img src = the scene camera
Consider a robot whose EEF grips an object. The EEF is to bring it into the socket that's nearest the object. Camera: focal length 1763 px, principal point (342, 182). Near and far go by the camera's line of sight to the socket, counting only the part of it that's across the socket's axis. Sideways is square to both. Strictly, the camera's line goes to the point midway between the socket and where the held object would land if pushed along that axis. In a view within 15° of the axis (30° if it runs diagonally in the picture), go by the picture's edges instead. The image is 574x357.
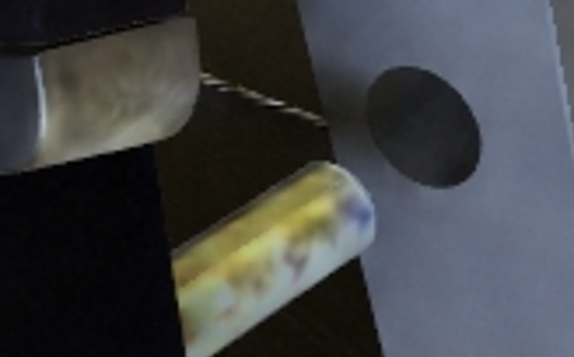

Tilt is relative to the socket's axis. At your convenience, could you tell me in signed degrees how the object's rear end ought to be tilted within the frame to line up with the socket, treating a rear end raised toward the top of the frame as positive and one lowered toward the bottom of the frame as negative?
-6°

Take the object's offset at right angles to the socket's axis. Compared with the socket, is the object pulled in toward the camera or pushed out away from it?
Pulled in

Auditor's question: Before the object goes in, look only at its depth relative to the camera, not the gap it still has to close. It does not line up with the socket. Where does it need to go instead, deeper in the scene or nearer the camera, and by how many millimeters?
Deeper in the scene, 1.6 mm

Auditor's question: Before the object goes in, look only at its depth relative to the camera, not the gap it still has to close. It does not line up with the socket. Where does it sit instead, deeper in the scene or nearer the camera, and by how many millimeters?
Nearer the camera, 1.6 mm

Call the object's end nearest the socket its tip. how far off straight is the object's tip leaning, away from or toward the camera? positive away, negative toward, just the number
-8°

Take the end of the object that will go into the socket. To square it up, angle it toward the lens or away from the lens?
Away from the lens

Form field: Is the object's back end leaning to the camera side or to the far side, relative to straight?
The back end leans 8° to the far side.
